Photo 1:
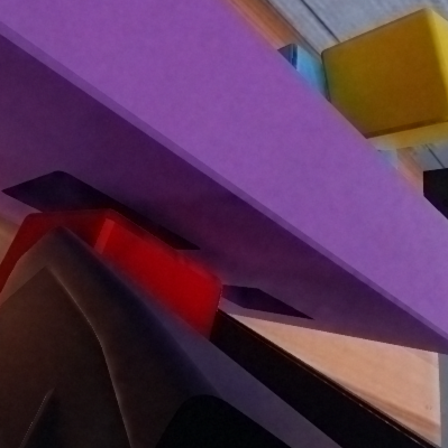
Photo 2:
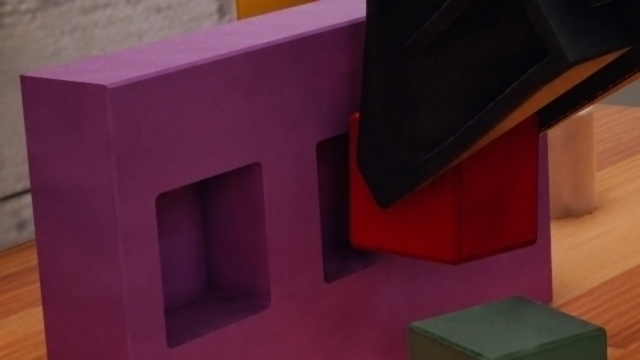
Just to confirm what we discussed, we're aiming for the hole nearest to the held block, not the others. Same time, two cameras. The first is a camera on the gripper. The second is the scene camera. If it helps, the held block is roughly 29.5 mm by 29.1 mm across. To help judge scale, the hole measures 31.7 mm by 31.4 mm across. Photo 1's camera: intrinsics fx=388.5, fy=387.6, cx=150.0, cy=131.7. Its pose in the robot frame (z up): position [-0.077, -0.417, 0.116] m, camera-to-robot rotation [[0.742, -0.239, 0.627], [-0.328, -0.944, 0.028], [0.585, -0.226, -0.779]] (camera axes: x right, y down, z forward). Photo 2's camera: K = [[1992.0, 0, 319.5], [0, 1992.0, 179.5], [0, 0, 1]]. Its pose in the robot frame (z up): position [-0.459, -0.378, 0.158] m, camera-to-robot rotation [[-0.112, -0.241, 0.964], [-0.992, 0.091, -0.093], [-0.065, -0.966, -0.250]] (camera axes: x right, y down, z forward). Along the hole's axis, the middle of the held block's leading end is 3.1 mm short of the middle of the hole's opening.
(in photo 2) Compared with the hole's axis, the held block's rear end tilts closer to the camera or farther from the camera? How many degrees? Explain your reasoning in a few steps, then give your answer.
Leading end at (389, 172)
30 mm back along its center line: (500, 187)
If it were straight, that would be at (503, 188)
The difference has a component of 2.8 px closer to the camera
At about 2.67 px/mm, that's 2.8 / 2.67 = 1.0 mm
Its rear end leans asin(1.0 / 30) = 2° that way, so its leading end points farther from the camera
Answer: Closer, 2 degrees

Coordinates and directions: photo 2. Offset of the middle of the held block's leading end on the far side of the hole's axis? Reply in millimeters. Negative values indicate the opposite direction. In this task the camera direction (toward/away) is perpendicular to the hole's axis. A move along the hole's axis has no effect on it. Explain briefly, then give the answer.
Photo 2: leading end at (389, 172), hole at (365, 197)
Photo 1: leading end at (122, 243), hole at (94, 218)
Let g be the gap along the axis, d the offset away from photo 2's camera, and s the offset downward in photo 2
s ≈ -6.2 mm
In photo 2 it looks 4.5 mm out along the axis: 0.79 g + 0.61 d + 0.01 s = 4.5
In photo 1 it looks 6.7 mm across the axis (right is positive): 0.73 d - 0.69 s = 6.7
Solving: g = 3.2 mm, d = 3.3 mm
Answer: 3.3

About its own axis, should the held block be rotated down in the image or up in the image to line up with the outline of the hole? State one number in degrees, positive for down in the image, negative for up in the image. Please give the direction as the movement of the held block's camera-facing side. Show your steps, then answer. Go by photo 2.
Across its leading end, its midline runs from (389, 106) to (389, 237)
Matched to the hole, that would run from (385, 107) to (393, 236)
So it's rolled about 5° up in the image
Answer: 5

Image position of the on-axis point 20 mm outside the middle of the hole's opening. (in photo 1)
(51, 324)

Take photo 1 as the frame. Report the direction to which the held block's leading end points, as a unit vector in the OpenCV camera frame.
[0.32, -0.81, 0.49]

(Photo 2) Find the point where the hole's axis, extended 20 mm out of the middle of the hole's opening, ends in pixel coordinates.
(439, 208)

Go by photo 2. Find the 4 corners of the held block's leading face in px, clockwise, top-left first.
(346, 113), (431, 99), (431, 228), (346, 248)

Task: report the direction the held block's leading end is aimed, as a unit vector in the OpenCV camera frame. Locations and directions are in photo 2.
[-0.75, -0.11, 0.66]

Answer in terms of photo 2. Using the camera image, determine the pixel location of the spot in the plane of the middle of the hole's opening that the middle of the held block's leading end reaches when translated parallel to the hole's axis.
(378, 171)

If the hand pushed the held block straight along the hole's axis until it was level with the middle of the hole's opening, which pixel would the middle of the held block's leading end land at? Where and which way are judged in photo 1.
(127, 228)

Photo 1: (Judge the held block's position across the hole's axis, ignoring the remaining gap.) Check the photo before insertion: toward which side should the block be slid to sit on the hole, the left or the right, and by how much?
The left, 6.8 mm

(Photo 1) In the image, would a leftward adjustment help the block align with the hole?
Yes
